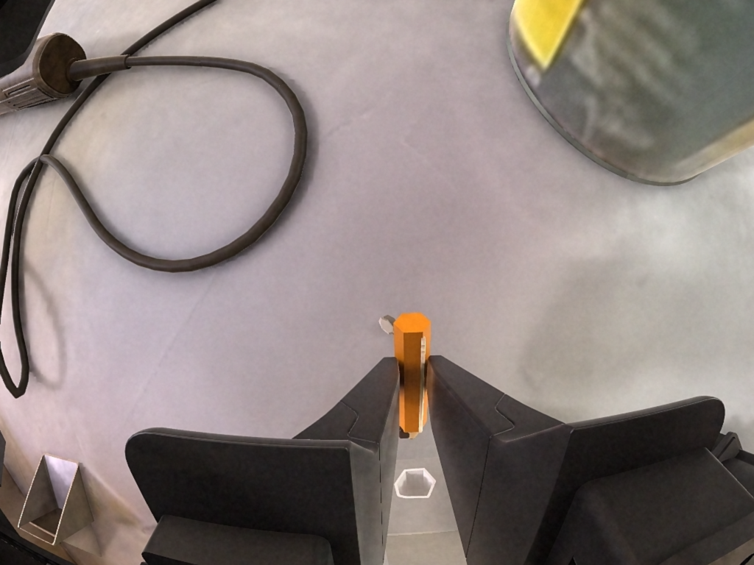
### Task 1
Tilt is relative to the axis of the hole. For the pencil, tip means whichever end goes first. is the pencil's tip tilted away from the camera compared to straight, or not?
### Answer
yes

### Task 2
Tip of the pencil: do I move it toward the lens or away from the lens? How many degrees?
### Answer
Toward the lens, 7°

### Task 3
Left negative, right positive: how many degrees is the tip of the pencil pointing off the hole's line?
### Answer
-3°

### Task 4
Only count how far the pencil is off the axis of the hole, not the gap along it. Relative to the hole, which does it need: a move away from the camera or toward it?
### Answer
toward

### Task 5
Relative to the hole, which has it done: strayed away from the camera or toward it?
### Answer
away

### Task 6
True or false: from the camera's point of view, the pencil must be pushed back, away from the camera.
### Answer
False
